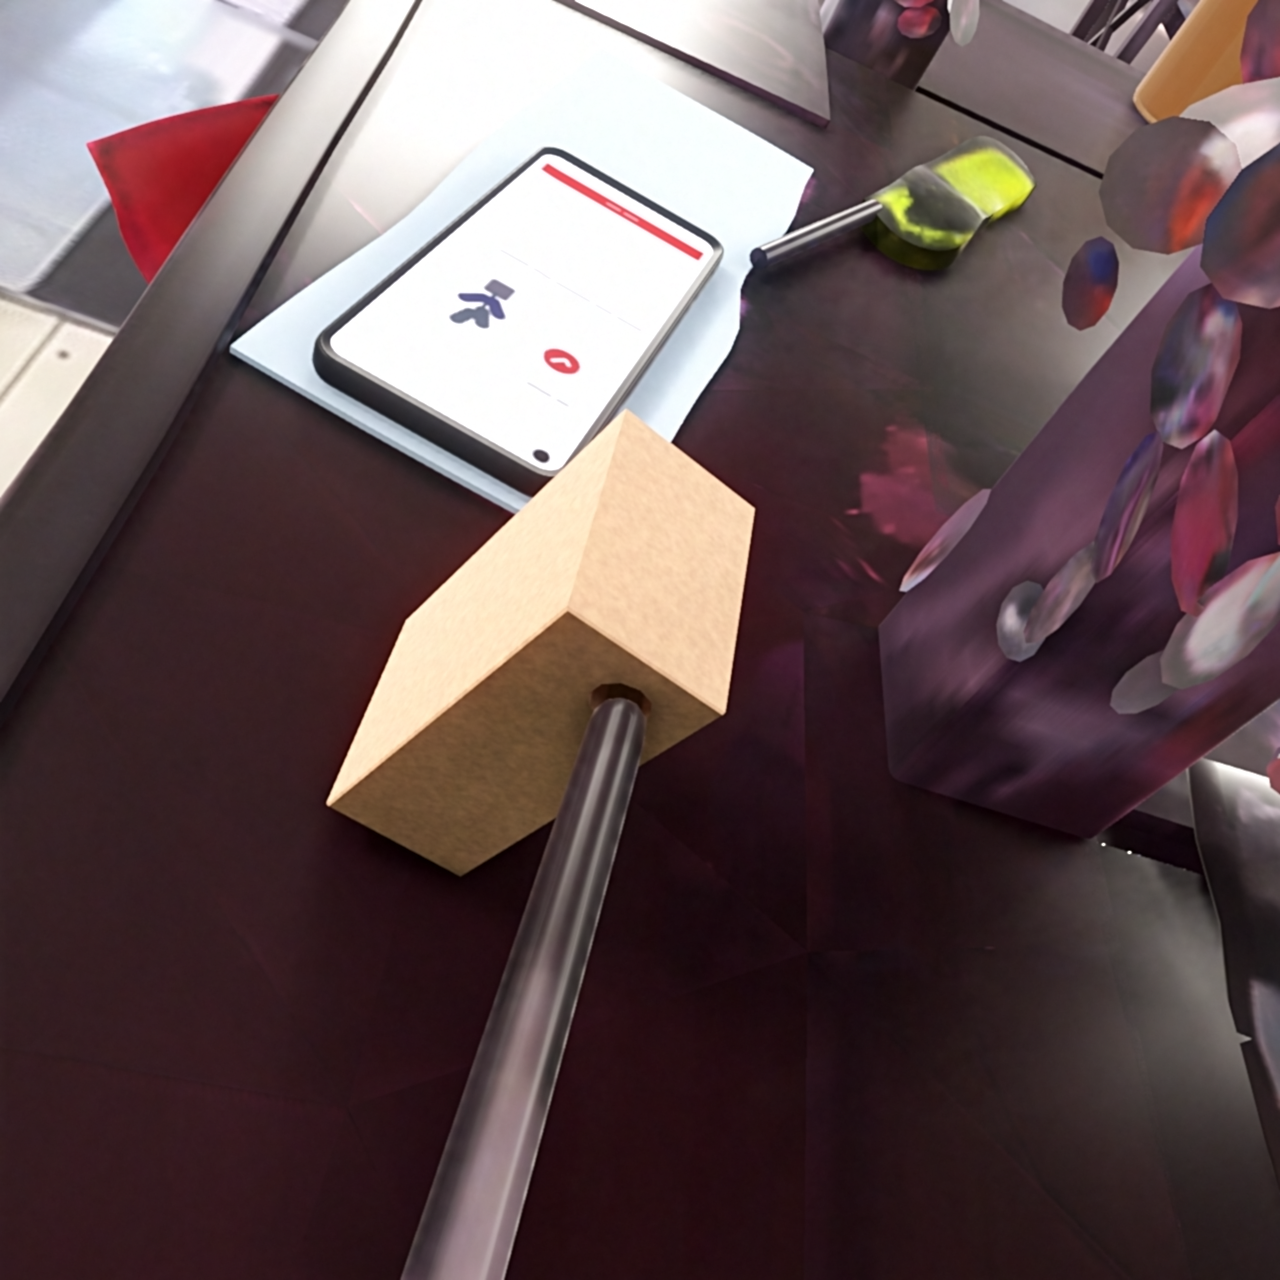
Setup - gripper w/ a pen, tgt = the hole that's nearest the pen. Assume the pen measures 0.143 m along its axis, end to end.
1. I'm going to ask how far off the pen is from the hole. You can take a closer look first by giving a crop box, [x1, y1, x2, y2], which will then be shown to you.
[480, 610, 750, 880]
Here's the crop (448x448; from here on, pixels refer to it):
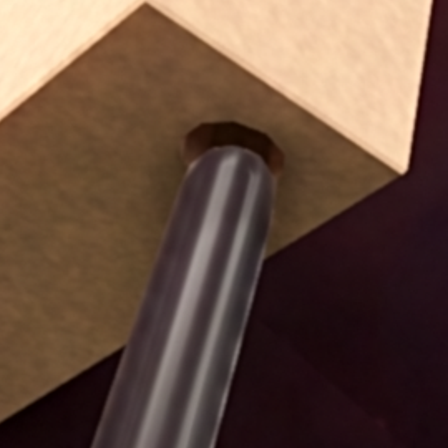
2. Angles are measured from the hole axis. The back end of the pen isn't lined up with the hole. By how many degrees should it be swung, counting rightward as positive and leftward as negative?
+2°
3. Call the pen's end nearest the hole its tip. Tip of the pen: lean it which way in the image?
Left
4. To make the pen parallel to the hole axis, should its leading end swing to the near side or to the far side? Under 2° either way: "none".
near side
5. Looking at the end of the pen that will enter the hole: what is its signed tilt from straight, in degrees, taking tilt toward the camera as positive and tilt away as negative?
-12°
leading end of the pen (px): (234, 176)
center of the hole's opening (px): (232, 156)
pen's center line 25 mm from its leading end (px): (177, 367)
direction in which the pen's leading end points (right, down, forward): [0.17, -0.56, 0.81]
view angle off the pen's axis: 40°
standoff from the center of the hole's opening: 2.1 mm
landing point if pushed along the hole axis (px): (238, 158)
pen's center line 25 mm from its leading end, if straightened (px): (181, 409)
